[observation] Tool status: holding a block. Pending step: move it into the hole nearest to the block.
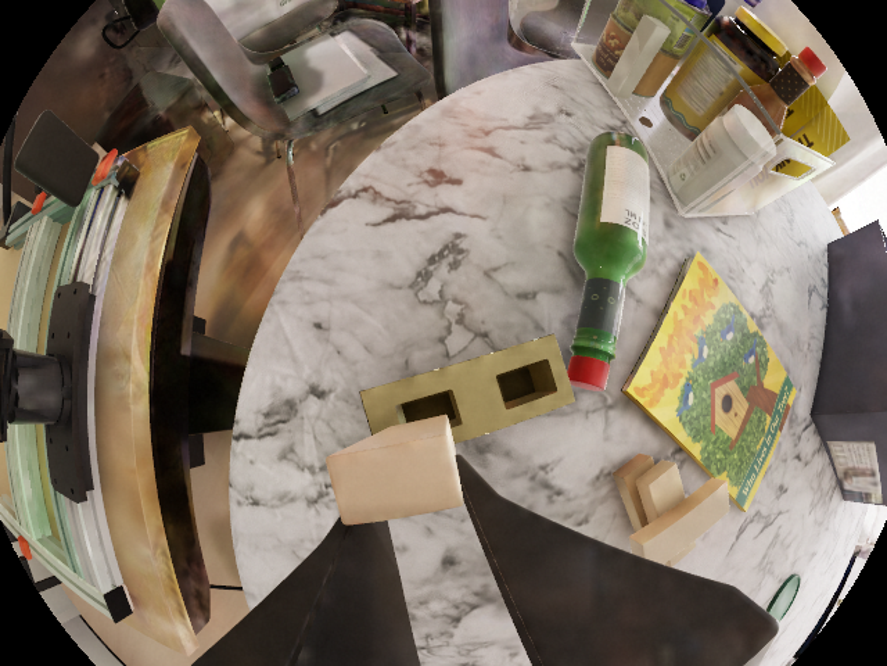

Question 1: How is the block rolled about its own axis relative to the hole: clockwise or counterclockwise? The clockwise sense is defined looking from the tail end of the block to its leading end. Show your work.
Across its leading end, its midline runs from [392, 444] to [451, 431]
Matched to the hole, that would run from [393, 445] to [450, 429]
So it's rolled about 3° clockwise
Final answer: clockwise

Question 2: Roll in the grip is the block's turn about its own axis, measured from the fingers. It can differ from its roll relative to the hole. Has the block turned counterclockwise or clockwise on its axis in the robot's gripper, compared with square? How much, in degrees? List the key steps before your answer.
Across its leading end, its midline runs from [392, 444] to [451, 431]
Square in the fingers, that would run from [393, 447] to [450, 428]
So it's rolled about 6° clockwise
Final answer: clockwise, 6°

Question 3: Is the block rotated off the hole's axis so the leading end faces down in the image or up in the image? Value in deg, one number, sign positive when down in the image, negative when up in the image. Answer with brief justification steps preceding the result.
Leading end at [421, 438]
50 mm back along its center line: [407, 460]
If it were straight, that would be at [418, 464]
The difference has a component of 3.4 px up in the image
At about 3.61 px/mm, that's 3.4 / 3.61 = 0.9 mm
Its tail end leans asin(0.9 / 50) = 1° that way, so its leading end points down in the image
Final answer: 1

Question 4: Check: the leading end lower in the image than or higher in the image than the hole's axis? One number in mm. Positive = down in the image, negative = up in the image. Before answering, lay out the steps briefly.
Leading end at [421, 438], hole at [428, 415]
Gap along the axis ≈ 9.5 mm
Pushed straight in, it lands at [422, 435]
Its miss has a component of 20.0 px down in the image
Scale that way ≈ 2.23 px/mm
Offset = 20.0 / 2.23 = 9.0 mm
Final answer: 9.0

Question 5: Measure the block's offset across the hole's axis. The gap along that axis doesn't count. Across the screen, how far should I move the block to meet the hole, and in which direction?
3.0 mm to the right

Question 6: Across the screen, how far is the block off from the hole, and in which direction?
3.0 mm to the left

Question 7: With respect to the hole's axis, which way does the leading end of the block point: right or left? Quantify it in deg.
right, 3°

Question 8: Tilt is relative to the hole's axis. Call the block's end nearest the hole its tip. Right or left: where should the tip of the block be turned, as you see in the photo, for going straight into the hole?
left

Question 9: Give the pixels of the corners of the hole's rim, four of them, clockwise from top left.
[394, 405], [452, 388], [463, 424], [405, 441]

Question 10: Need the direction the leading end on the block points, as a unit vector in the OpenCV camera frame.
[0.01, 0.19, 0.98]
